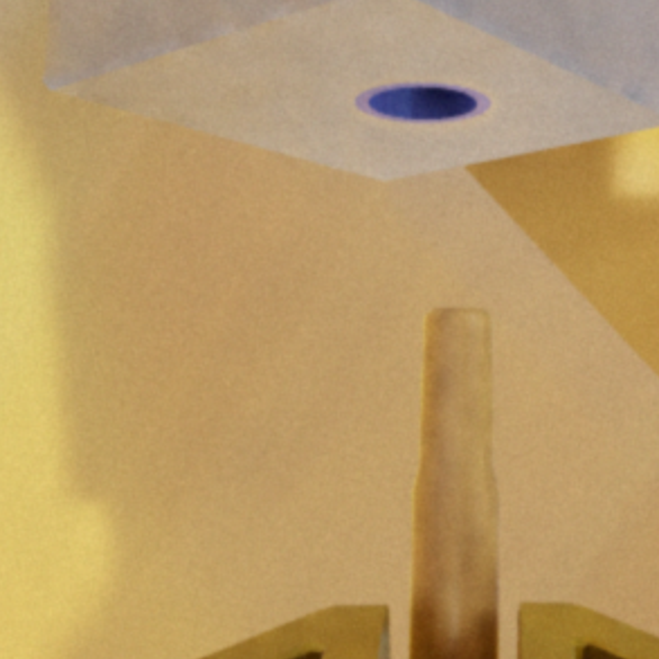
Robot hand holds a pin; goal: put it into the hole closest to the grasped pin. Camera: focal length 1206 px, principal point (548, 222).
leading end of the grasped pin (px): (458, 309)
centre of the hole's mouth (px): (423, 103)
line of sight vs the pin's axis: 87 degrees
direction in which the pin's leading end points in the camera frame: [0.00, -0.99, 0.12]
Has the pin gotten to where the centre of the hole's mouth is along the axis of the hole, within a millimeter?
no
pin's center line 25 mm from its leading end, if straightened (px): (459, 631)
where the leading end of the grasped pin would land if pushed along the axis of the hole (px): (457, 81)
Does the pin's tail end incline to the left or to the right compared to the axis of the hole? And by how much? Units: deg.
left, 1 degree
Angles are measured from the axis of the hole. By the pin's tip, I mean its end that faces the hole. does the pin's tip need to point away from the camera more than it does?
yes
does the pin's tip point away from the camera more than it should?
no
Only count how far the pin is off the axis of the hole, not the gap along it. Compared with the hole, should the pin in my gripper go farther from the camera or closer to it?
It should go farther from the camera.
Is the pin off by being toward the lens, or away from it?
Toward the lens, 6.5 mm.
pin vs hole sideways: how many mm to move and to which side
3.0 mm, left
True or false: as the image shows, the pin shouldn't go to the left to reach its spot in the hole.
False
